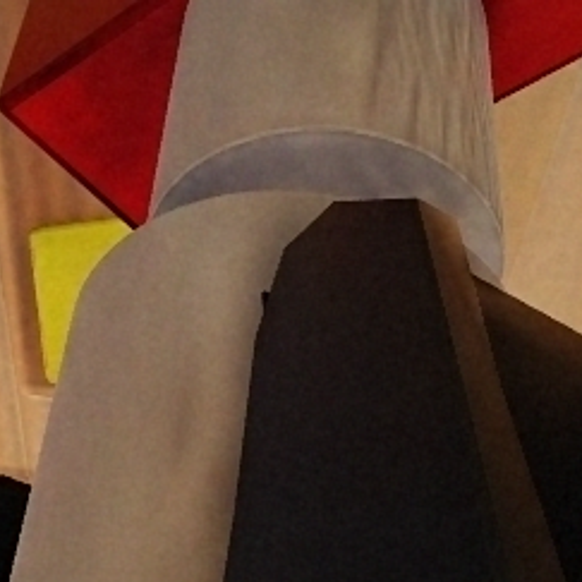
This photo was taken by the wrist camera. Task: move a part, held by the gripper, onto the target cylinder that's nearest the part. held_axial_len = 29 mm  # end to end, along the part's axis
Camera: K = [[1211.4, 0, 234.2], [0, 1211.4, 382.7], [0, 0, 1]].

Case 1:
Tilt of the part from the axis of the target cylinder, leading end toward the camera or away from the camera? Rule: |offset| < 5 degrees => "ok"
ok

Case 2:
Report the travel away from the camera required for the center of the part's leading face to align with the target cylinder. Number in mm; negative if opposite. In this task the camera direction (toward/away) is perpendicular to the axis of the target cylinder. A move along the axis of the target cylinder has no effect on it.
10

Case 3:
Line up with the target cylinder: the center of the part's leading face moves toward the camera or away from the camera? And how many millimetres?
away, 10 mm
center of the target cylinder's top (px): [321, 274]
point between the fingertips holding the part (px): [297, 440]
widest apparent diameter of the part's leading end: 452 px
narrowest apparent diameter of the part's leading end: 298 px
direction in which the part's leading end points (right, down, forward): [0.09, -0.77, 0.64]
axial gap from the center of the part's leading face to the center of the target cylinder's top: 17 mm
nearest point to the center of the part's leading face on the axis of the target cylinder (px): [313, 447]
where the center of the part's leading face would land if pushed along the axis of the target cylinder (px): [305, 177]
